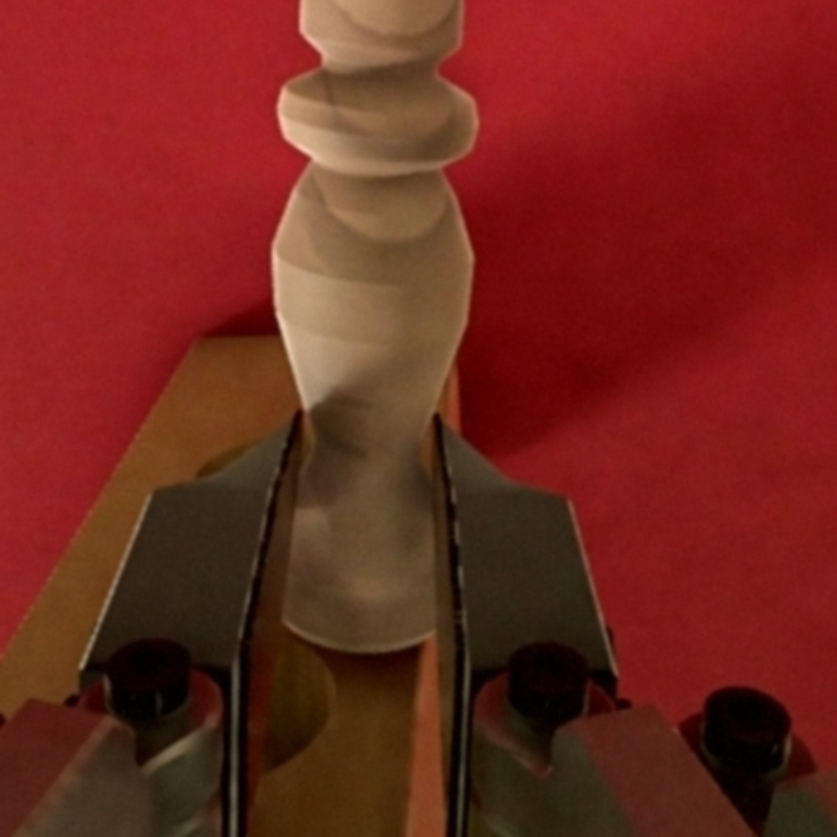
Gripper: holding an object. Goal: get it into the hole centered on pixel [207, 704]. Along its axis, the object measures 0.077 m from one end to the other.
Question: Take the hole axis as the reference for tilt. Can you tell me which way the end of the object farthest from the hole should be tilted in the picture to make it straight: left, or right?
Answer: Left
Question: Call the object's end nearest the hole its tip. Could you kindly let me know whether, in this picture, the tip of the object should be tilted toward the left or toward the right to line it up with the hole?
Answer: The tip should be tilted toward the right.
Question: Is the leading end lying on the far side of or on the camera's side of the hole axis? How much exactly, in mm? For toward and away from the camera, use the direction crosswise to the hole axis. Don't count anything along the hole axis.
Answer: Far side, 5 mm
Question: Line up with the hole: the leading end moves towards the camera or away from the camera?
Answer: Towards
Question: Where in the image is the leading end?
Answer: x=360, y=604
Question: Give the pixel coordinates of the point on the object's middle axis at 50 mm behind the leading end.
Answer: x=394, y=204
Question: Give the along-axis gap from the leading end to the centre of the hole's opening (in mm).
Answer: 6 mm
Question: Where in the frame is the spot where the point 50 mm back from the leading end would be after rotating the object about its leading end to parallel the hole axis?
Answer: x=330, y=203
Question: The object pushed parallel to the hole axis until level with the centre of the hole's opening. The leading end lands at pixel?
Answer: x=364, y=651
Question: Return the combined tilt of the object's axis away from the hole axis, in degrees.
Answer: 8 deg
